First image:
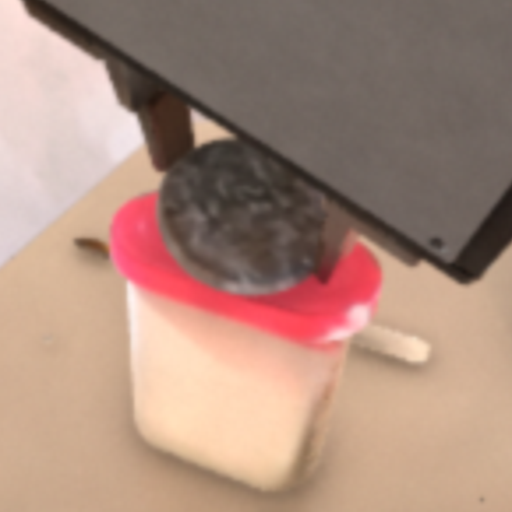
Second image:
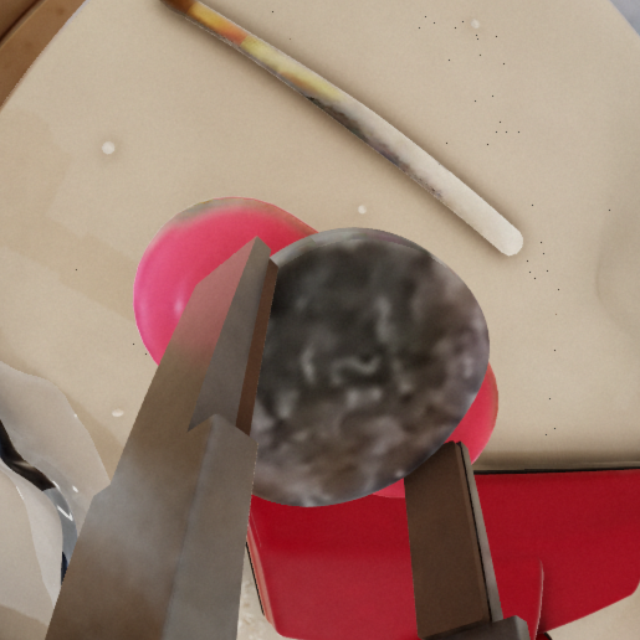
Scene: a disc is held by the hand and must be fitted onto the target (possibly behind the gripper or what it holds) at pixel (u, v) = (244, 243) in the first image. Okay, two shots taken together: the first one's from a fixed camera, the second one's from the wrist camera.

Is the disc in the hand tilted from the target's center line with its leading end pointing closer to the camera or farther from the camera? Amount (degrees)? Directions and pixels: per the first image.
farther, 12°
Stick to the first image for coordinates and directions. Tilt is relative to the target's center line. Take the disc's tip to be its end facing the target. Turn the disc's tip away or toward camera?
toward
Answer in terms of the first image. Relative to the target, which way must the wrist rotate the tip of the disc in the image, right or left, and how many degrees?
Right, 9 degrees
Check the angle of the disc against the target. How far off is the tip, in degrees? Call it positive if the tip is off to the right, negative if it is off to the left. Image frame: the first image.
-9°
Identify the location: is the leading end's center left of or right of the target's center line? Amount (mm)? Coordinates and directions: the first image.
right, 0.4 mm
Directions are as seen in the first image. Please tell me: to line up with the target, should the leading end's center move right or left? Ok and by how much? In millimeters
left, 0.4 mm
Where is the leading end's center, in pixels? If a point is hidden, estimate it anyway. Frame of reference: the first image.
(247, 220)
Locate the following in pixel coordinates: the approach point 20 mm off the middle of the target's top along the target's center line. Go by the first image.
(248, 199)
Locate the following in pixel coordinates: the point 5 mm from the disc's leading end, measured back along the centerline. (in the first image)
(250, 211)
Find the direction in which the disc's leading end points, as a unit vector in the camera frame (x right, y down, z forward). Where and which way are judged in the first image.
[-0.20, 0.58, 0.79]
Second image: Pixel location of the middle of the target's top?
(331, 363)
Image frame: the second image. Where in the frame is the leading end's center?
(341, 375)
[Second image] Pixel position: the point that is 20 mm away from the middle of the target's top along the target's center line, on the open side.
(347, 386)
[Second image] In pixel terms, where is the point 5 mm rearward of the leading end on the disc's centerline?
(347, 386)
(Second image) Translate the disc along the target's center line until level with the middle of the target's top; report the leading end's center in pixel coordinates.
(333, 363)
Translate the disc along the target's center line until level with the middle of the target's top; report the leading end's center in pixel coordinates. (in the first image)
(245, 243)
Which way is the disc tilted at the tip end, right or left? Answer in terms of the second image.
Left
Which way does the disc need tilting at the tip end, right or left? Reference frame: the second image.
Right
